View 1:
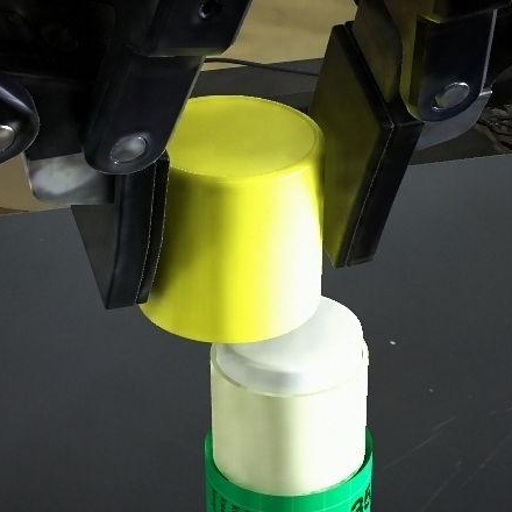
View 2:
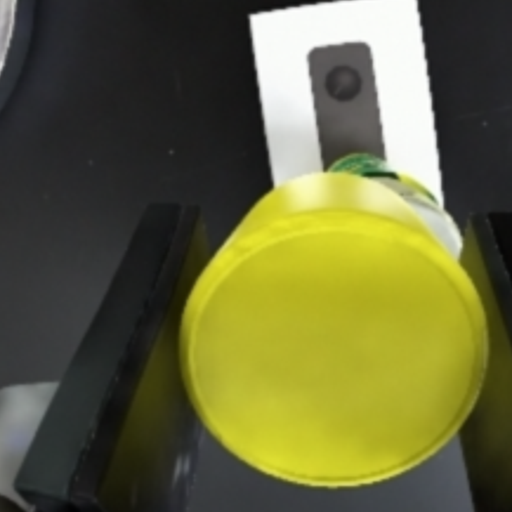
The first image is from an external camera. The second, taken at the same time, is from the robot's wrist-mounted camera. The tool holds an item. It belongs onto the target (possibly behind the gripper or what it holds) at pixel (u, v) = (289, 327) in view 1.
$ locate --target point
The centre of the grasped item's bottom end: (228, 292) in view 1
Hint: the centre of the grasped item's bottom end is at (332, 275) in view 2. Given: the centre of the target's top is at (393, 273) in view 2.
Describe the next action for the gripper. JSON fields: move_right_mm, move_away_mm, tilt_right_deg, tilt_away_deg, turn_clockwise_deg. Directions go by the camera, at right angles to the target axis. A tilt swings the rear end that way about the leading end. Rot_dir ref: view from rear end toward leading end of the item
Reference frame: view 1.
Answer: {"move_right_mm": 10.1, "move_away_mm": 1.8, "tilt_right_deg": -1, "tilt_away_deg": 1, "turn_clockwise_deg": 0}
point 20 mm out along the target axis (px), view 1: (289, 223)
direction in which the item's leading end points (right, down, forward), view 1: [-0.05, 0.83, 0.56]
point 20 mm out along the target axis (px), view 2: (411, 317)
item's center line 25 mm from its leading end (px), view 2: (333, 352)
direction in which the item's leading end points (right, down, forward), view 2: [-0.04, -0.26, 0.97]
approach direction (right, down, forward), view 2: [-0.02, -0.23, 0.97]
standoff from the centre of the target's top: 8.1 mm
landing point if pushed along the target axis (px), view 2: (332, 261)
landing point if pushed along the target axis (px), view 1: (229, 333)
